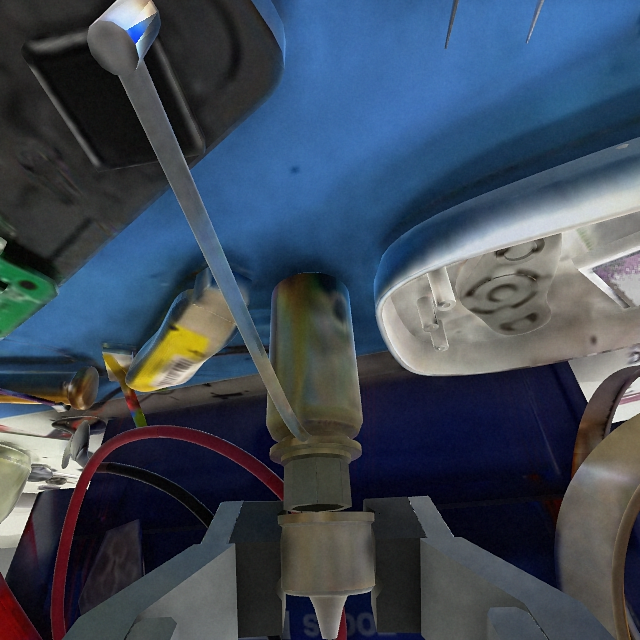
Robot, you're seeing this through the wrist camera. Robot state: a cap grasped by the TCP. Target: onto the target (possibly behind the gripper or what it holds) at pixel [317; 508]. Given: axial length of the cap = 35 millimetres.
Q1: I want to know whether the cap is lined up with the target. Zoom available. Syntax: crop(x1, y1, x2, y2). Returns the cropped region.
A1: crop(260, 460, 440, 640)
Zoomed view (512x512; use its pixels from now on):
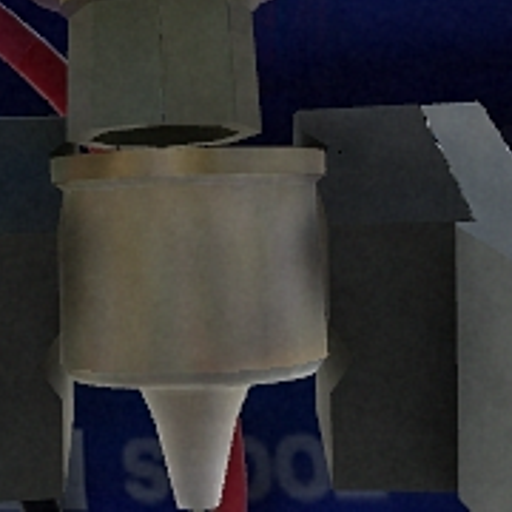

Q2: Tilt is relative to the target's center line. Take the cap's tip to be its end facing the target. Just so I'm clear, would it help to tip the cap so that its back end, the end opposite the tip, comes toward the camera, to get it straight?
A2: Yes

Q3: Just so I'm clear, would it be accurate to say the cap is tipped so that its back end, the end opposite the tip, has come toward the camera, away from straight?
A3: No

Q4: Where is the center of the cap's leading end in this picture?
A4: (187, 156)

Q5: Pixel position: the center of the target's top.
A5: (164, 136)

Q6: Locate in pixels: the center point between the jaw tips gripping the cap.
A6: (187, 186)

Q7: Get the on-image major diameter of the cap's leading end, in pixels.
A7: 274

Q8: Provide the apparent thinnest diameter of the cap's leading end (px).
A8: 16

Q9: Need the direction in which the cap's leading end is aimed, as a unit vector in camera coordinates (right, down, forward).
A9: [-0.03, -0.86, 0.52]

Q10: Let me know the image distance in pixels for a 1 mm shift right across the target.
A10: 14.1

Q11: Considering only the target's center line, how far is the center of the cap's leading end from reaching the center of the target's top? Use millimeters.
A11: 1.1 mm

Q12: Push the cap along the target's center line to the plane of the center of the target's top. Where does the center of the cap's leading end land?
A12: (186, 139)

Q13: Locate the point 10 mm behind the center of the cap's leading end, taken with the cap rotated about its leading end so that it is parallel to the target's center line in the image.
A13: (195, 325)
